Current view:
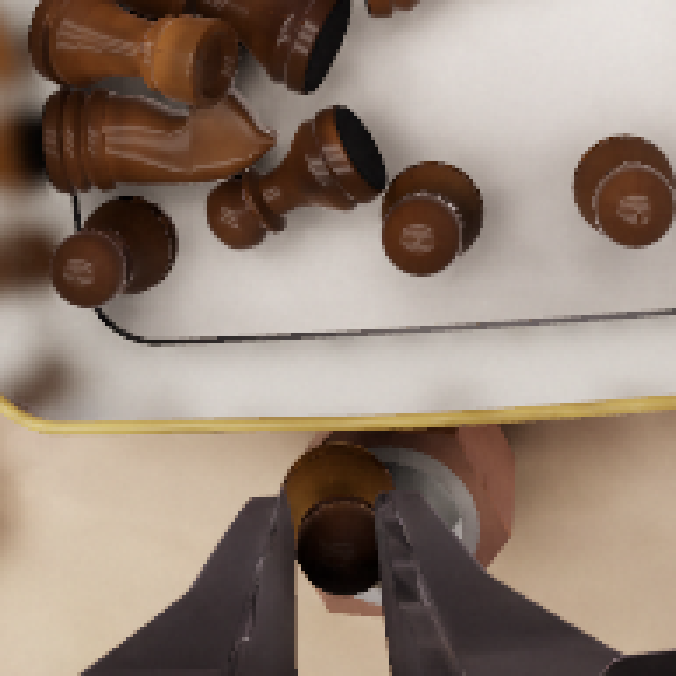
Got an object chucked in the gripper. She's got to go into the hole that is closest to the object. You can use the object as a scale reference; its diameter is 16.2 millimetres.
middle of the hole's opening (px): (390, 528)
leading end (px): (337, 493)
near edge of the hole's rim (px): (412, 466)
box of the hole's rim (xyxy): [320, 463, 461, 590]
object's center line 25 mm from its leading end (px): (344, 554)
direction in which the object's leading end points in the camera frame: [-0.05, -0.03, 1.00]
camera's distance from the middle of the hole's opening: 18.2 cm
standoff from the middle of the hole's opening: 6 mm
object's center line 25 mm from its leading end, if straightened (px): (305, 571)
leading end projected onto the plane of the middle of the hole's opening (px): (343, 477)
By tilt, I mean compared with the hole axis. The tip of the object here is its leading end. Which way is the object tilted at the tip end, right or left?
Left
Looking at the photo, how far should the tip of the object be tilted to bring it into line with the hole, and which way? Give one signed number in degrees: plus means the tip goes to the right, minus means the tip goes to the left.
9°
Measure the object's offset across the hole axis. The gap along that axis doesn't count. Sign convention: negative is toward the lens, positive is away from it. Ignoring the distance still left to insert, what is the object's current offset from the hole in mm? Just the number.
-5
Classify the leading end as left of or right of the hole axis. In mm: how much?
left, 9 mm
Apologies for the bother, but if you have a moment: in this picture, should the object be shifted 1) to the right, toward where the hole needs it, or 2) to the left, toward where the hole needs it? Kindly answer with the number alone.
1
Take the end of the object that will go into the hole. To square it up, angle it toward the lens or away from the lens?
Toward the lens
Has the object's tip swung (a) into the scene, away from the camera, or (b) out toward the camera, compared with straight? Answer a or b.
a
